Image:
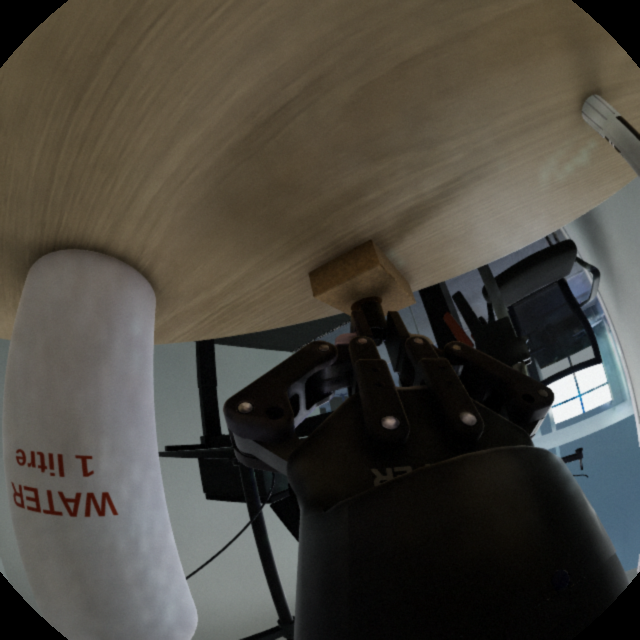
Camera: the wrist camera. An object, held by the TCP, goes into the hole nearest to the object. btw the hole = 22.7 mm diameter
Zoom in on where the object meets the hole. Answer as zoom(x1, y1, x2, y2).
zoom(320, 260, 420, 360)
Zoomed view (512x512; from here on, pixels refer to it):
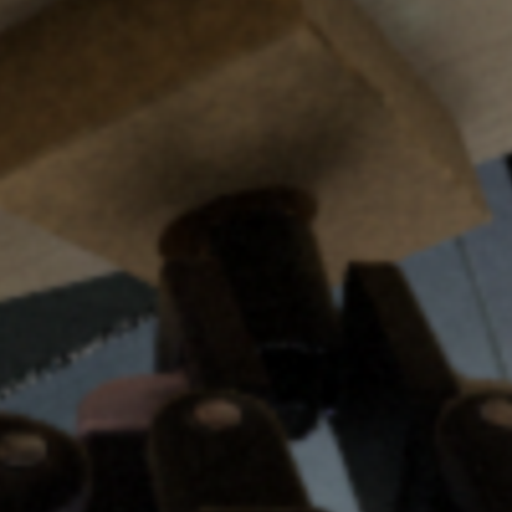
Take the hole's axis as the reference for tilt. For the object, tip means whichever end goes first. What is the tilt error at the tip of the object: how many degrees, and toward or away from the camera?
21° away from the camera
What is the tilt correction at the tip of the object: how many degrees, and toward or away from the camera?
21° toward the camera
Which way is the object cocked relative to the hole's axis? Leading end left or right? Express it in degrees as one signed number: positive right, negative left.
6
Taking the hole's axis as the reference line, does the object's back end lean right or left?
Left
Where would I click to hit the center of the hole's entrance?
(238, 228)
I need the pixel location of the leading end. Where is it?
(258, 249)
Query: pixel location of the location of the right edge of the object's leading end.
(317, 236)
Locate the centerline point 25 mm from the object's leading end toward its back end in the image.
(280, 401)
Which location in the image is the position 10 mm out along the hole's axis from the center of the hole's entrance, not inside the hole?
(257, 295)
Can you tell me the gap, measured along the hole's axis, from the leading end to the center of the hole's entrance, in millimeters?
5 mm
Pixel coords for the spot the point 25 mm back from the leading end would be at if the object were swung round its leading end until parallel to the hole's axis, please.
(310, 427)
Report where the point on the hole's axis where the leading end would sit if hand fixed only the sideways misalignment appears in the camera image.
(248, 263)
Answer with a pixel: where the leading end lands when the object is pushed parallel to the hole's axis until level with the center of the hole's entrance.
(248, 213)
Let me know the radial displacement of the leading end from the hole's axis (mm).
4 mm
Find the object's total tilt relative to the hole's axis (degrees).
21°
